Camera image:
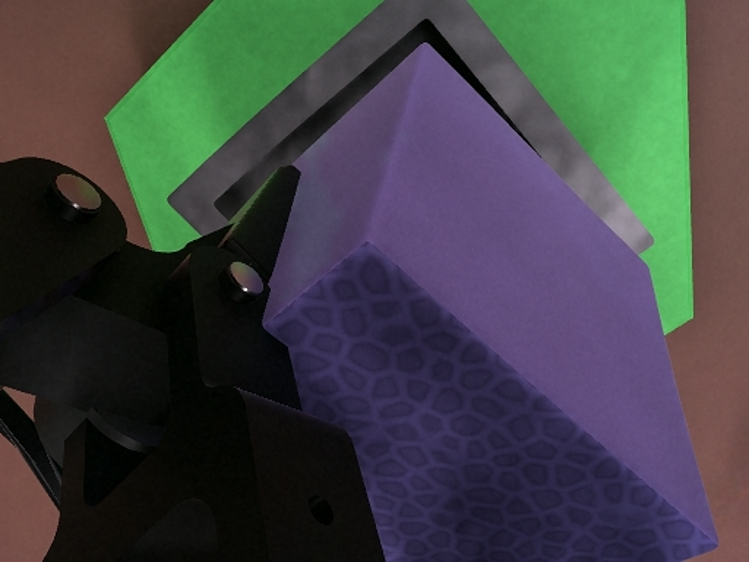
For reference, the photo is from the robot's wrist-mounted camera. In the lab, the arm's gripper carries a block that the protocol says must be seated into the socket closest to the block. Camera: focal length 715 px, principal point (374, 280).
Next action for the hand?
Swing the block's rear end 3.0 degrees right and 11.0 degrees to the near side, pivoting on its leading end. Turn it 4.2 degrees clockwise, as seen from its rear end. Move the block 3.9 mm left and 2.6 mm to the far side. Then push it straight in.

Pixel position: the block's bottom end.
(422, 253)

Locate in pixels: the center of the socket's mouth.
(406, 221)

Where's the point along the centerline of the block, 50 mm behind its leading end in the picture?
(388, 454)

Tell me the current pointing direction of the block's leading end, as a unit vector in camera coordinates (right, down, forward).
[0.15, -0.59, 0.79]

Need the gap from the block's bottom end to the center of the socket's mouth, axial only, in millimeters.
23.6 mm

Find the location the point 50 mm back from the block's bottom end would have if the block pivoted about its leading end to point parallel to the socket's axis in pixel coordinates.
(413, 404)

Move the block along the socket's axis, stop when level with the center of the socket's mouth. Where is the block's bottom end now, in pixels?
(424, 212)

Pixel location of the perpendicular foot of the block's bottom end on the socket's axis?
(401, 264)
